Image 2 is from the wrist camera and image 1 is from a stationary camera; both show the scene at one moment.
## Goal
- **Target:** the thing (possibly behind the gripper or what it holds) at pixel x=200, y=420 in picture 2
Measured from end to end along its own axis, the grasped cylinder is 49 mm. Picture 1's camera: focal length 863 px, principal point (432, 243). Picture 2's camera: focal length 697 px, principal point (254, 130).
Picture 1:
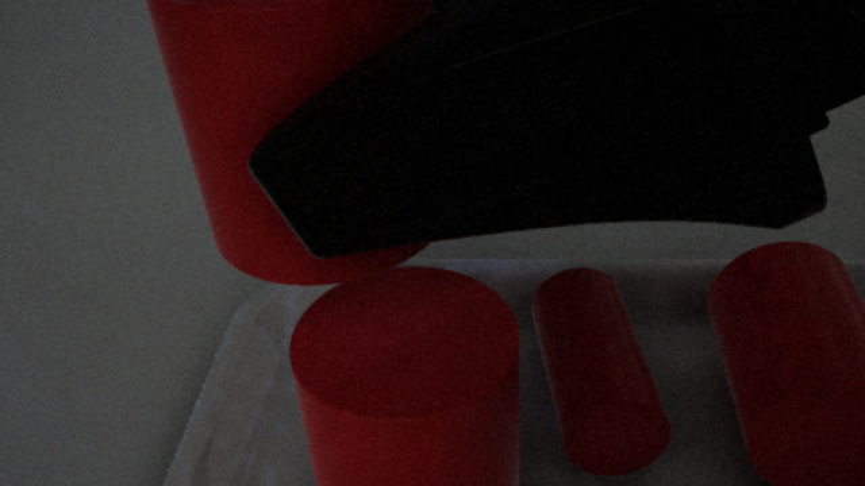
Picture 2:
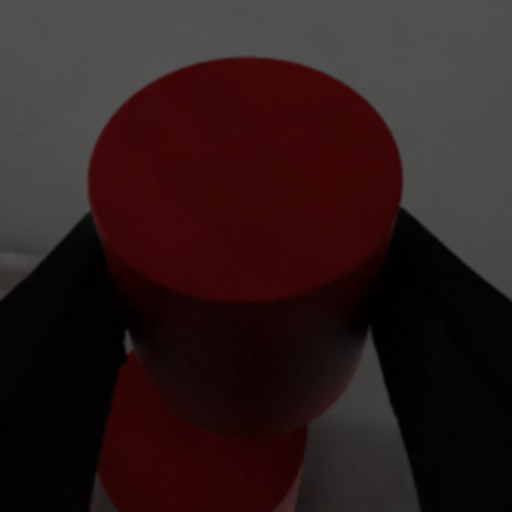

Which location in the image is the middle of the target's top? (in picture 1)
(403, 334)

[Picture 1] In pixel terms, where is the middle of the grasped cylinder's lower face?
(333, 213)

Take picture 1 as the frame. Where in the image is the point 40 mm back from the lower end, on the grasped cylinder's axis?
(295, 10)

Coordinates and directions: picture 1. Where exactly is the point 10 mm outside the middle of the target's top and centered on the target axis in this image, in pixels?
(399, 294)

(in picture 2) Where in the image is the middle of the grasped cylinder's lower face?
(249, 320)

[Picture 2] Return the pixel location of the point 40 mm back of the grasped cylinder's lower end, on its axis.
(246, 198)

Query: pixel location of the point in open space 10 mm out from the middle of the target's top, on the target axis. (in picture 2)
(196, 404)

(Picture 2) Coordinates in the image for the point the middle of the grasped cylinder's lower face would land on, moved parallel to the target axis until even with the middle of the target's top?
(250, 365)

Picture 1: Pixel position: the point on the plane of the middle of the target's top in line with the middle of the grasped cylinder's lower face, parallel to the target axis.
(346, 303)

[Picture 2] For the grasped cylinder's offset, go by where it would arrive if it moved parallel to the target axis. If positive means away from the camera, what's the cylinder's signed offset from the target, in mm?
+10.6 mm

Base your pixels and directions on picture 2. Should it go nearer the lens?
Yes
